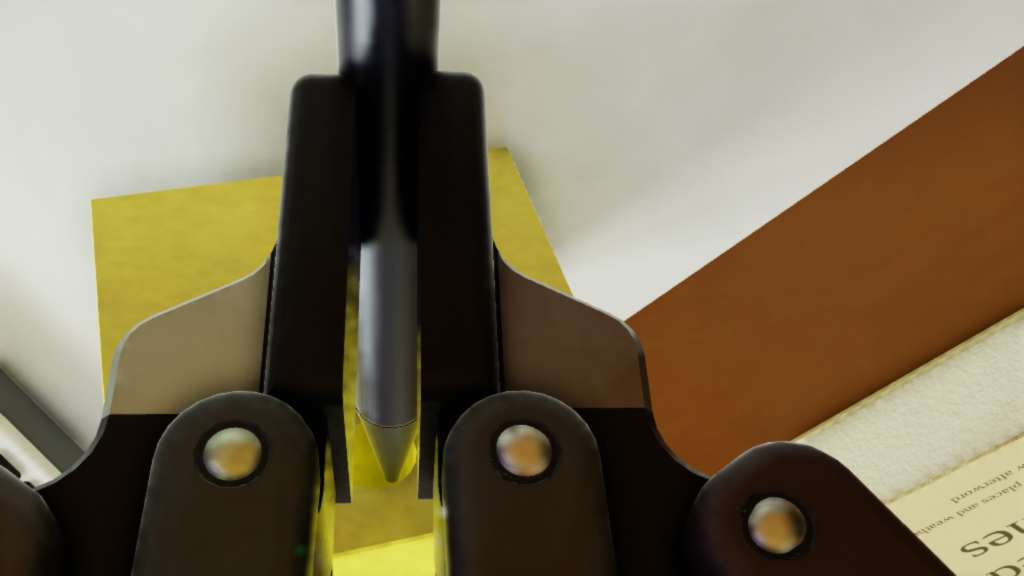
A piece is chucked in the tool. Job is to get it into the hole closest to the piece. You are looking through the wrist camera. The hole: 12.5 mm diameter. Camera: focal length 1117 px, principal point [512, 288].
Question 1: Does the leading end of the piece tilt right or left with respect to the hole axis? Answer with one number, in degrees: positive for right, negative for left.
1
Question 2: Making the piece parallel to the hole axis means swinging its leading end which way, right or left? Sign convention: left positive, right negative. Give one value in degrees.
1
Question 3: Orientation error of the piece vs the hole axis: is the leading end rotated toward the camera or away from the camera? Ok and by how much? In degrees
away, 1 degree
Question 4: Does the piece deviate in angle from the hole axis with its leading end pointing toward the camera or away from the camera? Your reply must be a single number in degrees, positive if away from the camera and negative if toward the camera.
1
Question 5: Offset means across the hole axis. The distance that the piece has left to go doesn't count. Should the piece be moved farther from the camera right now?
Yes
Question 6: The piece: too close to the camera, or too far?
Too close
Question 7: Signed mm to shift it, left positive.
2.5 mm
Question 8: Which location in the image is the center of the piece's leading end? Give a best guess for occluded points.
[392, 475]
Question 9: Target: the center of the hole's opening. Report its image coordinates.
[375, 454]
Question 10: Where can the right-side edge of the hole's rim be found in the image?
[416, 453]
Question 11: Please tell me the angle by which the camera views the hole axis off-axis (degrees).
35 degrees
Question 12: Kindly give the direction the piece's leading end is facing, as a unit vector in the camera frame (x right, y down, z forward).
[-0.07, 0.68, 0.73]
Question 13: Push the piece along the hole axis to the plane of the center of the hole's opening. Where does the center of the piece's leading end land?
[391, 487]
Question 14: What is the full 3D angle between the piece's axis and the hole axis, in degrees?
1 degree
